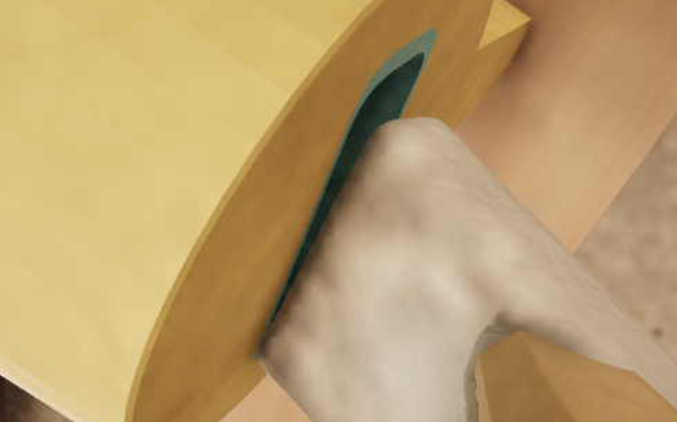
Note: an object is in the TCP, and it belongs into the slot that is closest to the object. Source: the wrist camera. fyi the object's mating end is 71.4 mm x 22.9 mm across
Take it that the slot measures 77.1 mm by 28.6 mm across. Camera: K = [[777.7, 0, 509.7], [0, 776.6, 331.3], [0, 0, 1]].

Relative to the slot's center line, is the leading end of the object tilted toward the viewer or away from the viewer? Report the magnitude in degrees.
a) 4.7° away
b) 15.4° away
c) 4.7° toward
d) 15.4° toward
b

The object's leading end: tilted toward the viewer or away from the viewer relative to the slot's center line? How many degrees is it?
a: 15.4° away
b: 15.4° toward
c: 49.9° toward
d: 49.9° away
a

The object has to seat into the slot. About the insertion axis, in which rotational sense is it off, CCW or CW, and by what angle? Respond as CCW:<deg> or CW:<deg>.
CW:5.5

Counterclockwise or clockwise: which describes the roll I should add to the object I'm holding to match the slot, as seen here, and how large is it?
Counterclockwise, 5.5°.

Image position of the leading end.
(333, 239)

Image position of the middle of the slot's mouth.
(336, 212)

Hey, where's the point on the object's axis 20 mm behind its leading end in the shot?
(393, 304)

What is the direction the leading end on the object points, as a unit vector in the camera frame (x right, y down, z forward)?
[-0.67, -0.71, 0.21]

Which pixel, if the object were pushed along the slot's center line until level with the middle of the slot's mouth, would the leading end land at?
(322, 232)

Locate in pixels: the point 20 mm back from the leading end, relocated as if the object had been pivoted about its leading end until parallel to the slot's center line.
(411, 291)

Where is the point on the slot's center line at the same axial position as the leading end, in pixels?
(347, 220)
